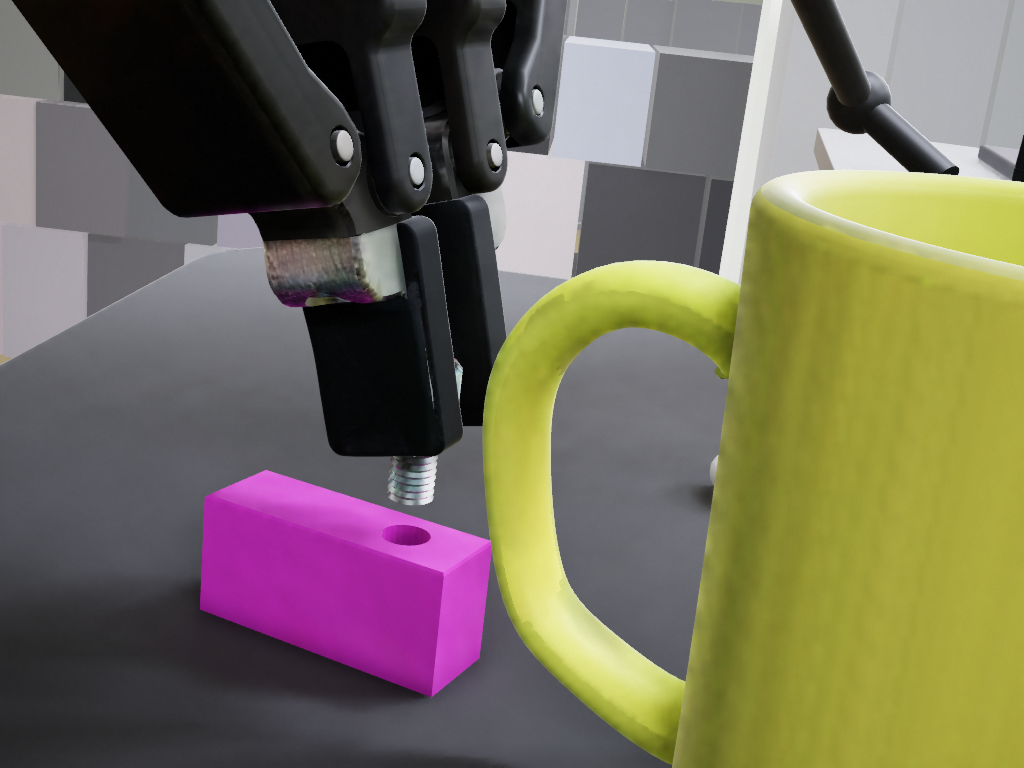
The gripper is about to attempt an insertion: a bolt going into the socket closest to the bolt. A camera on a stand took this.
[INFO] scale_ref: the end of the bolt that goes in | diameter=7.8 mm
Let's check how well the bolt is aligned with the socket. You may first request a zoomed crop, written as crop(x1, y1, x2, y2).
crop(330, 420, 460, 550)
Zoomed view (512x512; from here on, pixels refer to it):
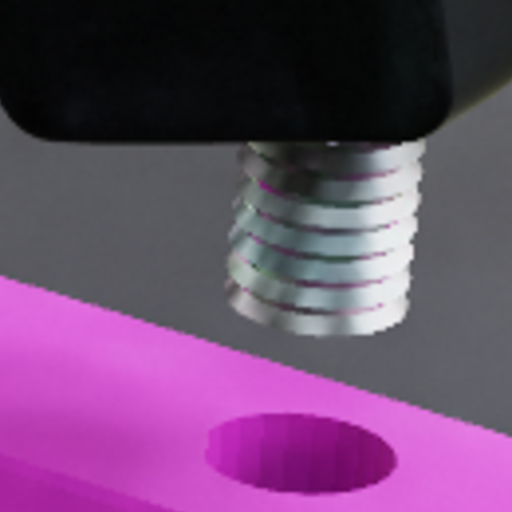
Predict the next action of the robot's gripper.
It's lined up and straight, so slide it straight in.
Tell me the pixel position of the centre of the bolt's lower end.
(316, 297)
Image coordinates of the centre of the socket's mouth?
(298, 453)
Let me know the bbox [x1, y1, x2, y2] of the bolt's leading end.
[223, 259, 407, 336]
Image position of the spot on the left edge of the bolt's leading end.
(223, 288)
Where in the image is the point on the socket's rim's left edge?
(199, 444)
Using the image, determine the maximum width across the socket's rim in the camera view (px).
198
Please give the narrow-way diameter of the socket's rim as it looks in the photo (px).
81
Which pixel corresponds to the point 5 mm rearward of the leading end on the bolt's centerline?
(327, 190)
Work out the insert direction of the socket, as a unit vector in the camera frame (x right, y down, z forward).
[-0.11, 0.95, 0.29]
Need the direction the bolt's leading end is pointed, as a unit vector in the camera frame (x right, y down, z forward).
[-0.12, 0.94, 0.32]
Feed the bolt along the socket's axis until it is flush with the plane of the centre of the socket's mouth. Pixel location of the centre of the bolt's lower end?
(301, 452)
